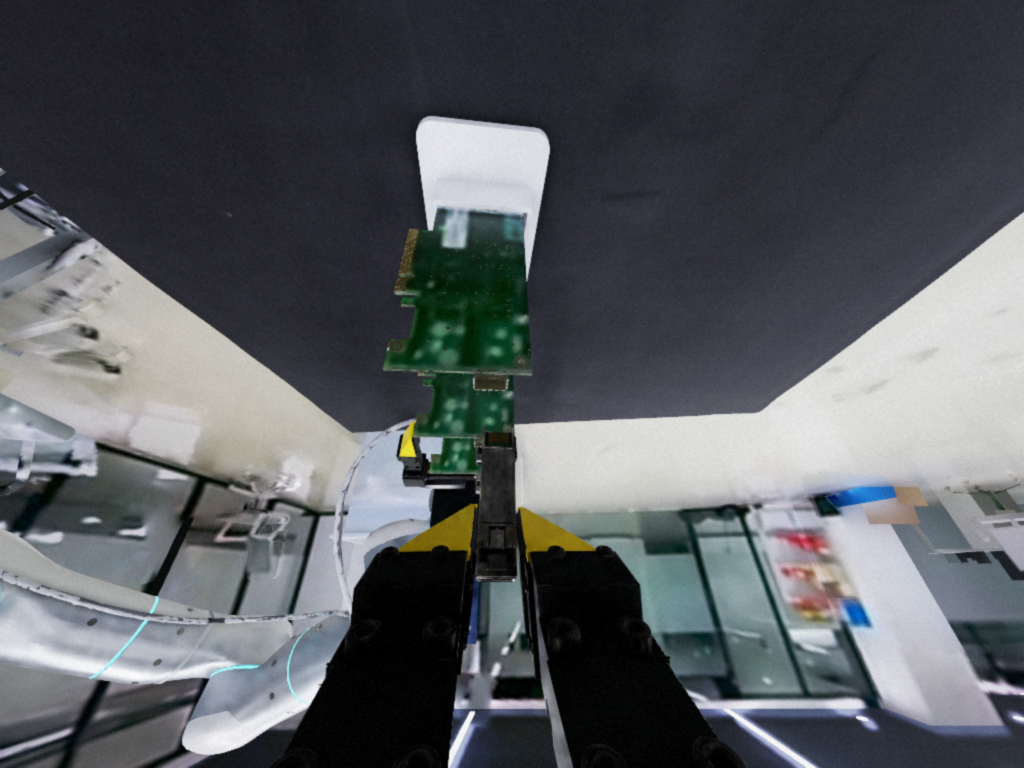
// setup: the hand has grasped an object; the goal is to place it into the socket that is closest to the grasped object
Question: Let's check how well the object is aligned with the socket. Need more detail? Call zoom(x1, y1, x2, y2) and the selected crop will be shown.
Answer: zoom(360, 300, 590, 530)
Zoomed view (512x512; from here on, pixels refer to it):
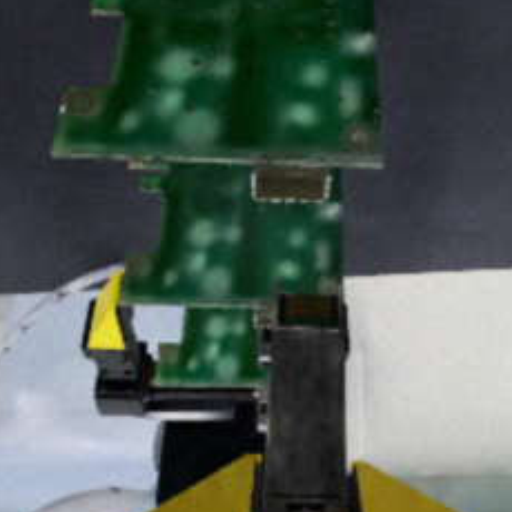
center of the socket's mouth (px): x=290, y=187
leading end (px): x=308, y=289
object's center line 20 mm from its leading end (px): x=306, y=387
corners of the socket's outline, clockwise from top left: x=255, y=173, x=327, y=175, x=324, y=200, x=255, y=198
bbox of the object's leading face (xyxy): [273, 278, 344, 301]
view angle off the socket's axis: 59°
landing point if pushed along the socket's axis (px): x=308, y=211
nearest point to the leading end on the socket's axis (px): x=289, y=268
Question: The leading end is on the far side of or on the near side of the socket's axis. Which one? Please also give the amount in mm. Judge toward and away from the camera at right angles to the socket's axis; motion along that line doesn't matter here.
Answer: 9.9 mm to the far side
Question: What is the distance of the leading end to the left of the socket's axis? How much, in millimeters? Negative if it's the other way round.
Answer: -3.7
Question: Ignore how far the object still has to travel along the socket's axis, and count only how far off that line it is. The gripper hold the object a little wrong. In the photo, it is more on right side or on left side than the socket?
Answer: Right side
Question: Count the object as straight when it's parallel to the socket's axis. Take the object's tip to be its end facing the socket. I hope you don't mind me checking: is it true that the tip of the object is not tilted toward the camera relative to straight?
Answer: Yes
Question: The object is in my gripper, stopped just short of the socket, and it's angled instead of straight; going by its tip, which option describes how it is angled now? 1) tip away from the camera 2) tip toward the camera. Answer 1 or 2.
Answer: 1
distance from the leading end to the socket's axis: 10.6 mm
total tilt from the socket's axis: 6°
